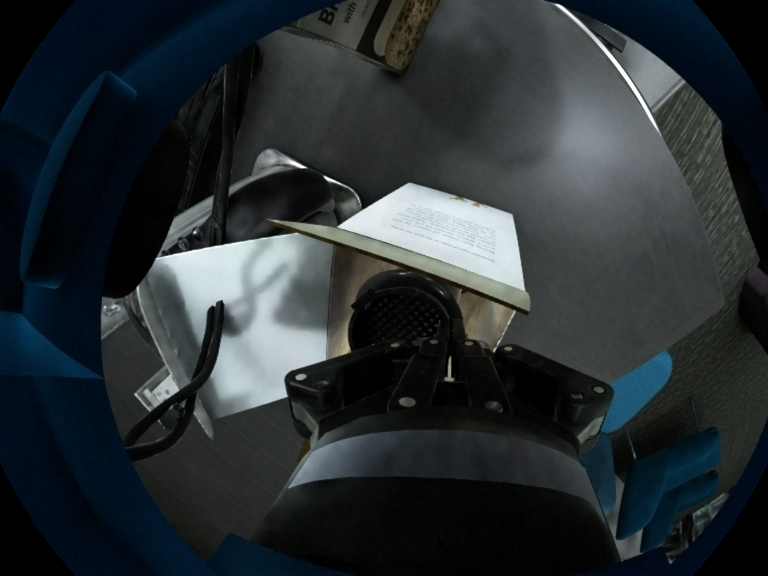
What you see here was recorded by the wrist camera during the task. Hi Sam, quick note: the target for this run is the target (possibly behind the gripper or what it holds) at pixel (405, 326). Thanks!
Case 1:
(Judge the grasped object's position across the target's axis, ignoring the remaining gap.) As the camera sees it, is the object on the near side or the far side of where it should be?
the near side

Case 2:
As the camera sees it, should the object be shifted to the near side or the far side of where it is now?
the far side

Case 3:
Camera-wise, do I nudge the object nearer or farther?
farther

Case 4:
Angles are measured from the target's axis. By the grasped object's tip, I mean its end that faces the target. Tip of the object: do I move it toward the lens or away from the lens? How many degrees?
Toward the lens, 13°

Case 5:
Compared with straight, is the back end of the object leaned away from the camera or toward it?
Toward the camera
